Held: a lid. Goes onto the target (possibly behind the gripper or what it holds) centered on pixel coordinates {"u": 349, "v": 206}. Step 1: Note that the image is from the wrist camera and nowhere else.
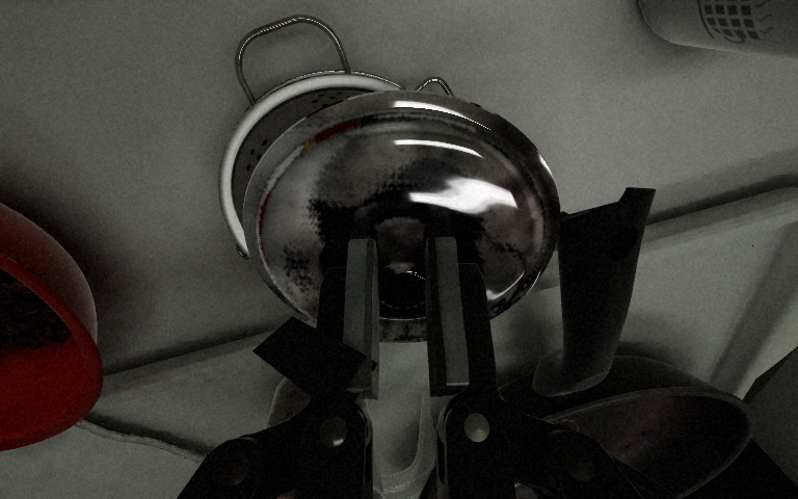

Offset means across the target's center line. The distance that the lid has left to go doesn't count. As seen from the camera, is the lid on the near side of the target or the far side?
near
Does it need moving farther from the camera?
Yes.
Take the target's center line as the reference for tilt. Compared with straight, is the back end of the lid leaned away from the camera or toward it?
Away from the camera
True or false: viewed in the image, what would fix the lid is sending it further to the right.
False
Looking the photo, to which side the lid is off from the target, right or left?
Right
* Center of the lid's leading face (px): (401, 249)
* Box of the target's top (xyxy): [217, 75, 466, 297]
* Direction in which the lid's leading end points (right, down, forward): [-0.01, -0.65, 0.76]
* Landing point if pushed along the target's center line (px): (386, 193)
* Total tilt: 10°
